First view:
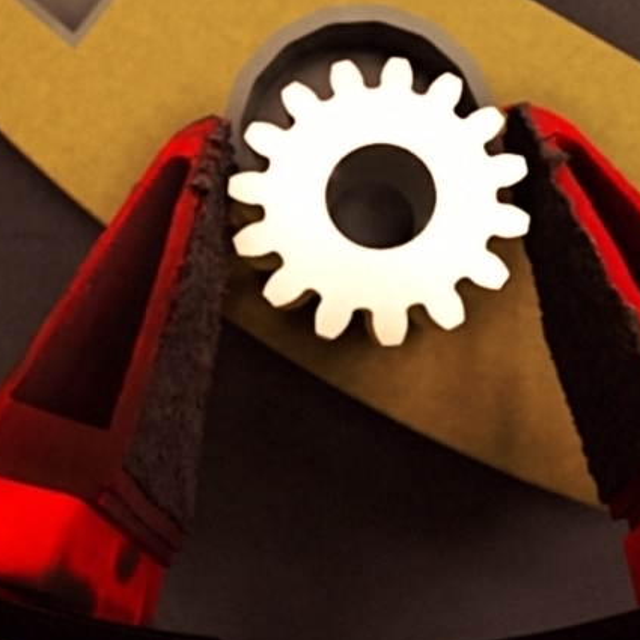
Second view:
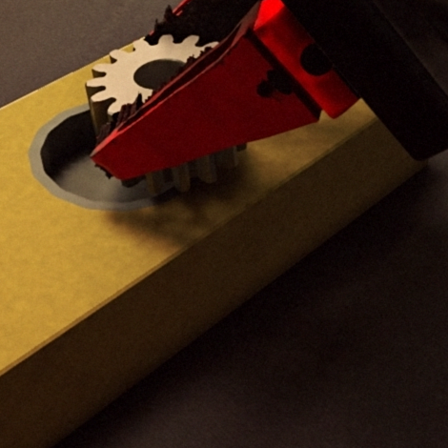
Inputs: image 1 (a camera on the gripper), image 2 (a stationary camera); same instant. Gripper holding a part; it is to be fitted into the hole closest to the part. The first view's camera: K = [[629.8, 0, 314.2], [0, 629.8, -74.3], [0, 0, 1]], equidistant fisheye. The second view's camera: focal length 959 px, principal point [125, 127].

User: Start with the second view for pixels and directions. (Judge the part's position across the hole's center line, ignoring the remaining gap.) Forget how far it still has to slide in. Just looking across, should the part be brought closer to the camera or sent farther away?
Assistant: farther away
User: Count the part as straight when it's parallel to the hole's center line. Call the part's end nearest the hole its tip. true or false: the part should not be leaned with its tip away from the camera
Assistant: false
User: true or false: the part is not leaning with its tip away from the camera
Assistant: true
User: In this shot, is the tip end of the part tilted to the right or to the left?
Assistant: It's tilted to the right.
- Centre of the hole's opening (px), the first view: [362, 135]
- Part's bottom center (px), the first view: [371, 223]
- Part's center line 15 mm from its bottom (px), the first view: [376, 208]
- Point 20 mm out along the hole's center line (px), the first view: [367, 117]
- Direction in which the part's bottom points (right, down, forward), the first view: [0.03, 0.59, 0.81]
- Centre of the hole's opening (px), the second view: [117, 151]
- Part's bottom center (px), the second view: [173, 147]
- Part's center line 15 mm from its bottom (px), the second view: [166, 104]
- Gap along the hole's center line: 3.4 mm
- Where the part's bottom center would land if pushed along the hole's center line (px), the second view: [173, 156]
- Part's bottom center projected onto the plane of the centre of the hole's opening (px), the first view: [370, 223]
